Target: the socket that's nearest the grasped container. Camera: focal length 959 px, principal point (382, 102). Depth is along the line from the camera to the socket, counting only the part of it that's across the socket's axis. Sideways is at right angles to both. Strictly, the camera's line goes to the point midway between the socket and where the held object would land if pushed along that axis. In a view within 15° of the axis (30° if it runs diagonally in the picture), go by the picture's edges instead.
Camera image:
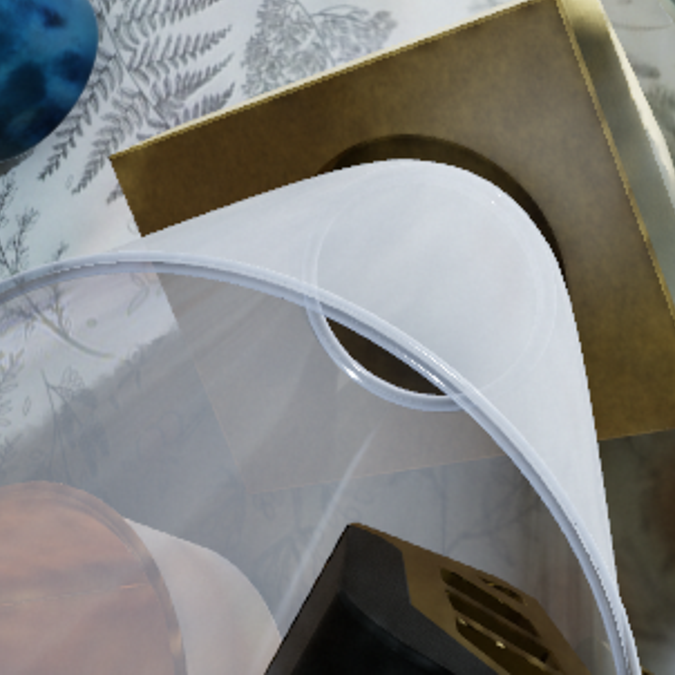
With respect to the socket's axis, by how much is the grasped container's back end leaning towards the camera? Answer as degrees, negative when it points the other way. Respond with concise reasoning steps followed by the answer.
If it were straight, the grasped container would be seen about 31° from end-on
It's seen about 26° from end-on
Its back end leans 31 - 26 = 5° towards the camera, so its leading end points away from the camera
Answer: 5
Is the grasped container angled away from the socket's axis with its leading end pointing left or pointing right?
left
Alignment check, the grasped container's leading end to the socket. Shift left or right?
left
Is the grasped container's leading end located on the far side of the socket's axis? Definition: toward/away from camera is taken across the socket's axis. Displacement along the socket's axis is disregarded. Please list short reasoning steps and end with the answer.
Leading end at (426, 286), socket at (419, 277)
Gap along the axis ≈ 8.5 mm
Pushed straight in, it lands at (440, 269)
Its miss has a component of 19.0 px towards the camera
Scale that way ≈ 4.39 px/mm
Offset = 19.0 / 4.39 = 4.3 mm
Answer: no
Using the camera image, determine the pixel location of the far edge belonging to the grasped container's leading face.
(352, 374)
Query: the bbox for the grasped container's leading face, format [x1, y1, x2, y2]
[303, 159, 558, 408]
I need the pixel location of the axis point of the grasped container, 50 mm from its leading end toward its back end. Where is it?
(345, 421)
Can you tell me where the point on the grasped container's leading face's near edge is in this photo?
(506, 191)
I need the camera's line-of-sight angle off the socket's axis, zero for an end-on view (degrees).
31 degrees
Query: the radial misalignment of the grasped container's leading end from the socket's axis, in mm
4.8 mm
